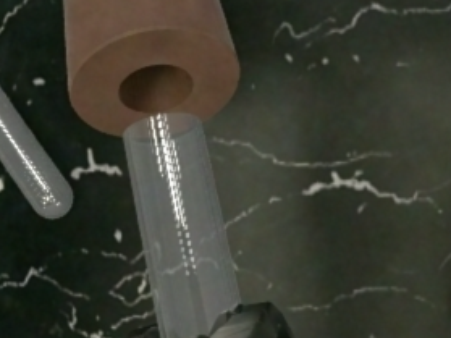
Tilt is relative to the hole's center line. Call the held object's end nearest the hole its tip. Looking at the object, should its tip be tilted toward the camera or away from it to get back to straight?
away
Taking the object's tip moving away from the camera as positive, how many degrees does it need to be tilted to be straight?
13°
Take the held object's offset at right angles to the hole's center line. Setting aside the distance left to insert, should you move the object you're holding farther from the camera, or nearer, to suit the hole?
Farther
